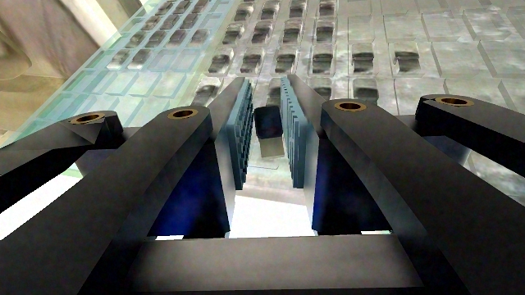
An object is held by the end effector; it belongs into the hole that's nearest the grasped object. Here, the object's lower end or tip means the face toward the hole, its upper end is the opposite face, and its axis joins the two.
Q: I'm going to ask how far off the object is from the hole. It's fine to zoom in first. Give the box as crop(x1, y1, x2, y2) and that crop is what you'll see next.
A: crop(230, 90, 330, 190)
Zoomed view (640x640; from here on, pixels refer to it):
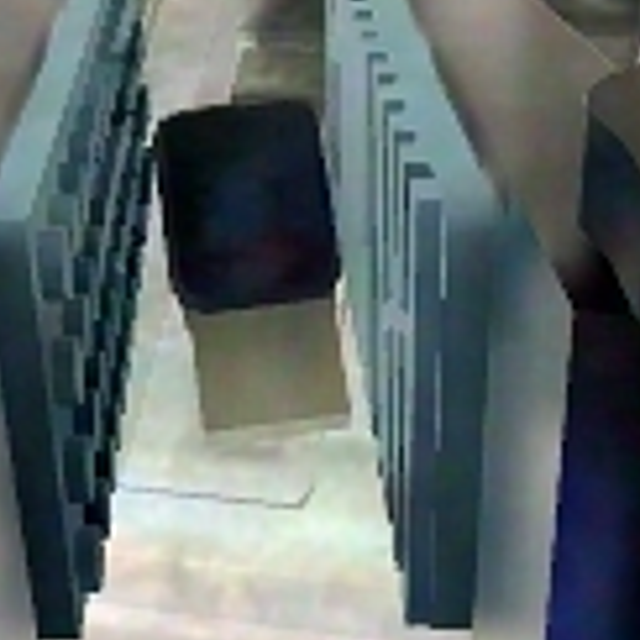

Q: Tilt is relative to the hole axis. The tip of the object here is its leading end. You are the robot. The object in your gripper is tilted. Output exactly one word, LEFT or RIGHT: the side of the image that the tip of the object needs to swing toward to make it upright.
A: RIGHT

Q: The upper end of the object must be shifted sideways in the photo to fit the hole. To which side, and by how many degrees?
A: Left, 3°

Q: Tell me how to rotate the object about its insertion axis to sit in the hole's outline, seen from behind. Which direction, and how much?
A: Clockwise, 17 degrees

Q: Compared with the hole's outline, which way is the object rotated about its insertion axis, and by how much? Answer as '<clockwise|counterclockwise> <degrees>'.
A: counterclockwise 17

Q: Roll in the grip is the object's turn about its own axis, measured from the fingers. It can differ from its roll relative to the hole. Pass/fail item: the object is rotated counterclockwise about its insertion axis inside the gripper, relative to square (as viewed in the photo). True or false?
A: True

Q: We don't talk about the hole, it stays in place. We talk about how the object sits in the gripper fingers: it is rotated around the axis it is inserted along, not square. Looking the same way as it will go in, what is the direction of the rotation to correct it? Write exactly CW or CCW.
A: CW

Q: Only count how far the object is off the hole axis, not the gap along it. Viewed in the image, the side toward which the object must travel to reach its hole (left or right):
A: Left

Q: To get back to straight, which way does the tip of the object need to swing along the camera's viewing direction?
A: Toward the camera

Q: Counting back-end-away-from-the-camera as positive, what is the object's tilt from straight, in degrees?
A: -15 degrees

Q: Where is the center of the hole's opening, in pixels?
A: [235, 325]

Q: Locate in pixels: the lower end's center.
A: [255, 283]

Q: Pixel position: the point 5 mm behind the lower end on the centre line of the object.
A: [253, 261]

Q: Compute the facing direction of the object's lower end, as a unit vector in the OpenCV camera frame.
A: [0.06, 0.32, 0.95]

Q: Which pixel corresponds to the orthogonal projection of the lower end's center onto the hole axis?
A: [225, 286]

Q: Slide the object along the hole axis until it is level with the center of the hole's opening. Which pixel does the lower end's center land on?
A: [263, 322]

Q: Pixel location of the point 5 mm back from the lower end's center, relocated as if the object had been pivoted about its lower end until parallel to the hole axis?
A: [247, 249]
